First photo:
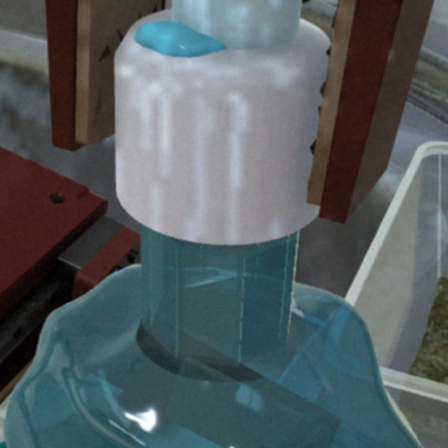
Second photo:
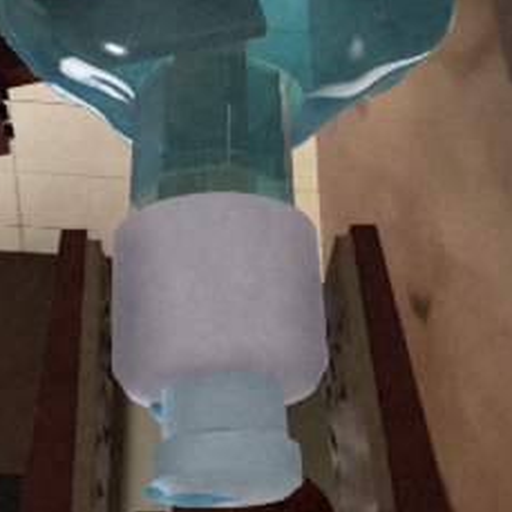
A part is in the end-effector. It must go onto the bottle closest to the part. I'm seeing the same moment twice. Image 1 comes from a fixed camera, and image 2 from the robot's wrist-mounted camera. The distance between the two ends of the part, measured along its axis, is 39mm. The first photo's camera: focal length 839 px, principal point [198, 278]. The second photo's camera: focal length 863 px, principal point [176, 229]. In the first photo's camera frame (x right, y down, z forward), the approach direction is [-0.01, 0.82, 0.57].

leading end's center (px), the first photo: [220, 187]
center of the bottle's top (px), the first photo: [222, 214]
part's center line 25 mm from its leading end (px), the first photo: [229, 22]
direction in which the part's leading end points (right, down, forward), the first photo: [-0.04, 0.81, 0.58]
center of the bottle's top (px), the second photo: [213, 206]
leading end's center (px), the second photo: [214, 242]
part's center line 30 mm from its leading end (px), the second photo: [222, 438]
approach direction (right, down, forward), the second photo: [0.01, -0.89, 0.46]
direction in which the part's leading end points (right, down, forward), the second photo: [-0.02, -0.89, 0.46]
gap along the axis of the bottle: 5.4 mm
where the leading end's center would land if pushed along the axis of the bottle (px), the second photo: [214, 211]
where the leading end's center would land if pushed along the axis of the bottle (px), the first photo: [219, 219]
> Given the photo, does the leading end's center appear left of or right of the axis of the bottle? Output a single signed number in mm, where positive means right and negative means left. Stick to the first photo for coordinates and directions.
-0.5
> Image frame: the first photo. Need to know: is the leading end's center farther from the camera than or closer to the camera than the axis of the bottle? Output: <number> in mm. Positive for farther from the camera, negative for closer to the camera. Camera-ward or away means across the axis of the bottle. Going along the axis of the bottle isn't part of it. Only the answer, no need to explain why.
-1.5
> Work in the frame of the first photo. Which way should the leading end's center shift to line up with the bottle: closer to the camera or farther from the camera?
farther
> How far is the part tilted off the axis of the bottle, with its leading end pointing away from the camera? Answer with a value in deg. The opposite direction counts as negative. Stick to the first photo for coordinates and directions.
1
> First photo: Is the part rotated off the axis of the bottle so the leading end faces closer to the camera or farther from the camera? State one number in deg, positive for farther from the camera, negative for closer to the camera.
1
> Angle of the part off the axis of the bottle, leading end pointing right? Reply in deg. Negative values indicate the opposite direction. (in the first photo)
-1
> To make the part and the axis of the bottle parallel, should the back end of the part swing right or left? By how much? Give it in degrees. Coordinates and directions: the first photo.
left, 1 degree
